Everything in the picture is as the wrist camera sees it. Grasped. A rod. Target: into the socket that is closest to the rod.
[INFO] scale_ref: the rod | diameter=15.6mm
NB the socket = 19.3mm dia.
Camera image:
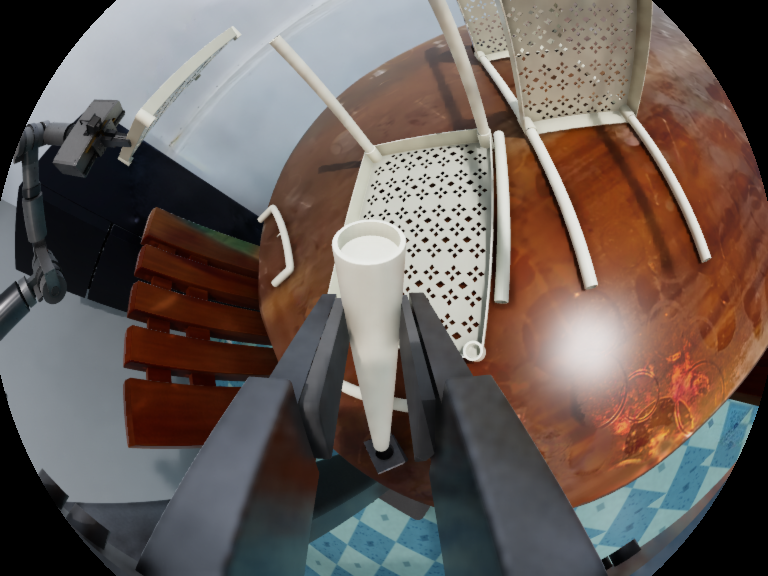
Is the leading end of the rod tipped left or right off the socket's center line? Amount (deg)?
1 degree left
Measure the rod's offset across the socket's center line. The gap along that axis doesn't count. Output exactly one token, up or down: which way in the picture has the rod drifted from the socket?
up
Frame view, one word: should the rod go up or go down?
down
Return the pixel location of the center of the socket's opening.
[384, 450]
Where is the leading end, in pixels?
[381, 444]
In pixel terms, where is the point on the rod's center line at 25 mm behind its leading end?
[380, 440]
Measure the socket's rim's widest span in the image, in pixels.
19
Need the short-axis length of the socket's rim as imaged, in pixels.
18
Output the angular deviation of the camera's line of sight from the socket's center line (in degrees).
7
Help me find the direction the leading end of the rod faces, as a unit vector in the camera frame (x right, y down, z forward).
[0.00, 0.67, 0.74]
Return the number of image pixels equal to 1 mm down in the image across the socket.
0.9
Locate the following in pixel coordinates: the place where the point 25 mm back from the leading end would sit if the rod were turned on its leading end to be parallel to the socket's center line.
[380, 440]
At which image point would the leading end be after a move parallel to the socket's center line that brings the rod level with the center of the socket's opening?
[381, 444]
